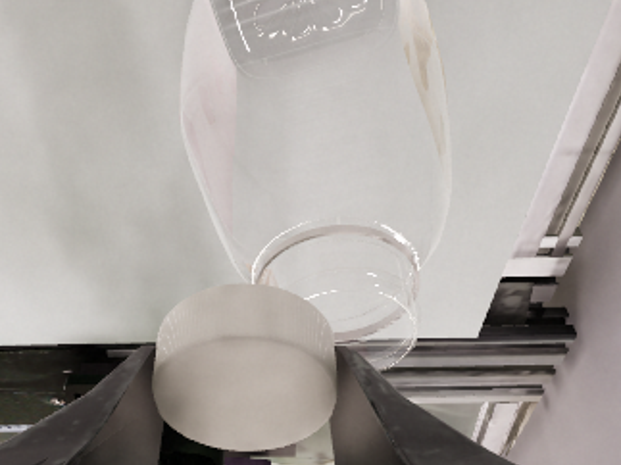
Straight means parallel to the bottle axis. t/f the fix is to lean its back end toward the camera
false
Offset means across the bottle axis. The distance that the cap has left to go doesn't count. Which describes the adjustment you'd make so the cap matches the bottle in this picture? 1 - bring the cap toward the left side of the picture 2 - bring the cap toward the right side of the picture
2
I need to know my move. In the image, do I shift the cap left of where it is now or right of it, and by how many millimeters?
Right of it, 23.2 mm
